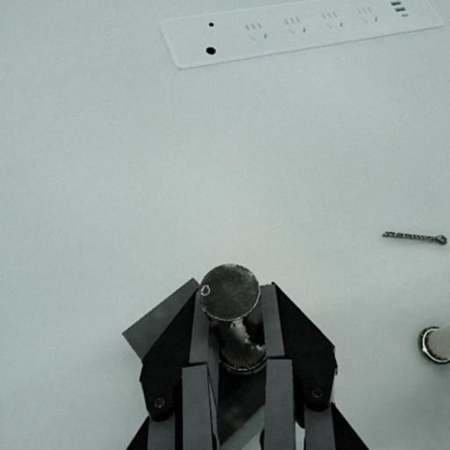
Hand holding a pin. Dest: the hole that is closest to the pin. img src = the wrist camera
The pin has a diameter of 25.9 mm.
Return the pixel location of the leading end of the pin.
(243, 346)
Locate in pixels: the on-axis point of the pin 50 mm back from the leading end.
(233, 307)
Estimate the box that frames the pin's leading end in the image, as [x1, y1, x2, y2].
[215, 318, 272, 376]
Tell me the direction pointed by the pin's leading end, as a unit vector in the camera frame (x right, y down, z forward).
[0.11, 0.51, 0.85]
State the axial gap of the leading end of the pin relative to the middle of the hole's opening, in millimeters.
5.1 mm
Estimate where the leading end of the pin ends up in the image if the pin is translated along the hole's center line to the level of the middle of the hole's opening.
(244, 349)
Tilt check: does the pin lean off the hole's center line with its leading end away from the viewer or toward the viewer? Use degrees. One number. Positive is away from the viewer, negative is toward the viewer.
4
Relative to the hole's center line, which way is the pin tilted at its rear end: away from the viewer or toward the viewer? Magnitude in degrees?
toward, 4 deg
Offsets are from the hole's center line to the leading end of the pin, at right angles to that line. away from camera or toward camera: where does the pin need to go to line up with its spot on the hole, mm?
toward camera, 3.4 mm
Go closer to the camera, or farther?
Closer.
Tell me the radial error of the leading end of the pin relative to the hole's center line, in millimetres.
15.9 mm
